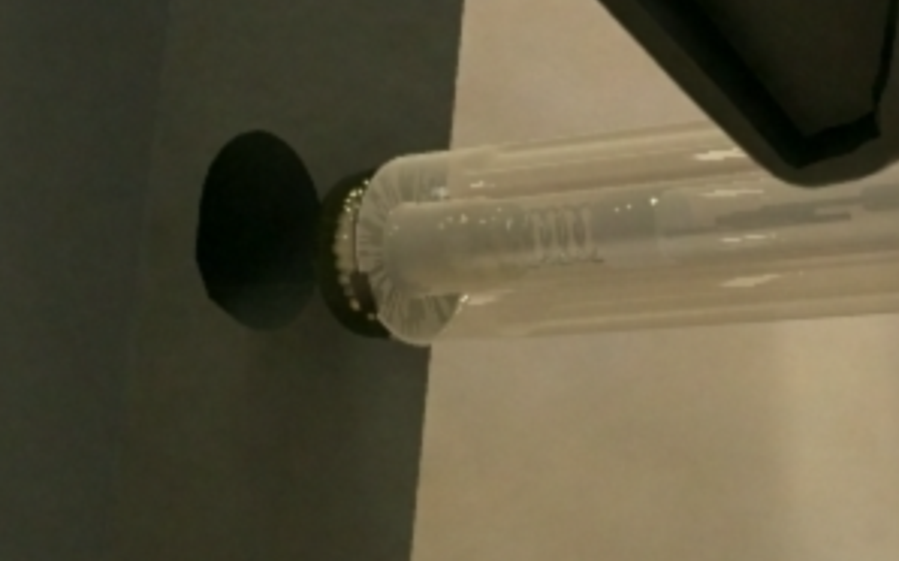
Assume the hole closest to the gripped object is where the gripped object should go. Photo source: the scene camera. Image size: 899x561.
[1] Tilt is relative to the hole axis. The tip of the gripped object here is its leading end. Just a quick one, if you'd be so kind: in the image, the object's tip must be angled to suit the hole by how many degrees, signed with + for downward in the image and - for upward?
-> -2°
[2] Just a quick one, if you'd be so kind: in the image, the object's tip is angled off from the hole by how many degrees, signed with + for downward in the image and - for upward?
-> +2°
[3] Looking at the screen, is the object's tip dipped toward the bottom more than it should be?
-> Yes
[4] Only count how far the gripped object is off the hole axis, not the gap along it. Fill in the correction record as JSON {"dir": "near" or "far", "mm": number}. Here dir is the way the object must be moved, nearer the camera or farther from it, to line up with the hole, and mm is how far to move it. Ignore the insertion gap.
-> {"dir": "near", "mm": 3.9}
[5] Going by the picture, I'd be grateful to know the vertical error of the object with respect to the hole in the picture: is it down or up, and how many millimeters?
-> Down, 2.2 mm
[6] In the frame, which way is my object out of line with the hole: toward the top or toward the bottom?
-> bottom
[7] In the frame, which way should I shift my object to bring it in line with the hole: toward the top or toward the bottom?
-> top
